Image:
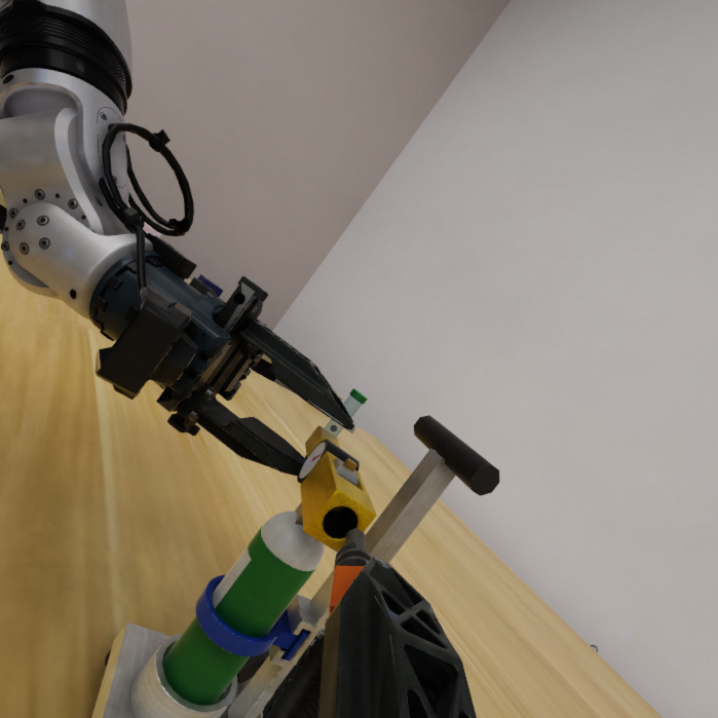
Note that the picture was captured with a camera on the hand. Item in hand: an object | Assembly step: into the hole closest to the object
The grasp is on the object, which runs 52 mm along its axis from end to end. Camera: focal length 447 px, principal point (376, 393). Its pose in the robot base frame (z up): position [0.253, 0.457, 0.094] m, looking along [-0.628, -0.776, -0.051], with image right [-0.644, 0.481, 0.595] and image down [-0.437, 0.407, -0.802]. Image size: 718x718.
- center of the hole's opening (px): (340, 523)
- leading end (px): (356, 530)
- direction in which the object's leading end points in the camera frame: [0.00, -0.27, 0.96]
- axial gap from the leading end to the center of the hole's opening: 4 mm
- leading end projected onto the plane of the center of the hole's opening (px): (354, 525)
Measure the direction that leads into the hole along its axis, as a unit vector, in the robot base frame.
[-0.40, -0.92, 0.01]
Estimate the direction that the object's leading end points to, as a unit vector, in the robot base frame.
[-0.49, -0.86, 0.17]
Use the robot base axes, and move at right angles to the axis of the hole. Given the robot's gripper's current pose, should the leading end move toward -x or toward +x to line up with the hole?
+x
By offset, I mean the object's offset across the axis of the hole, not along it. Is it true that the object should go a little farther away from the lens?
No
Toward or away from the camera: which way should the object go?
Toward the camera
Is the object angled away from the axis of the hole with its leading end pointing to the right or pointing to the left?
right
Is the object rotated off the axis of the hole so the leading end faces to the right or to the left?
right
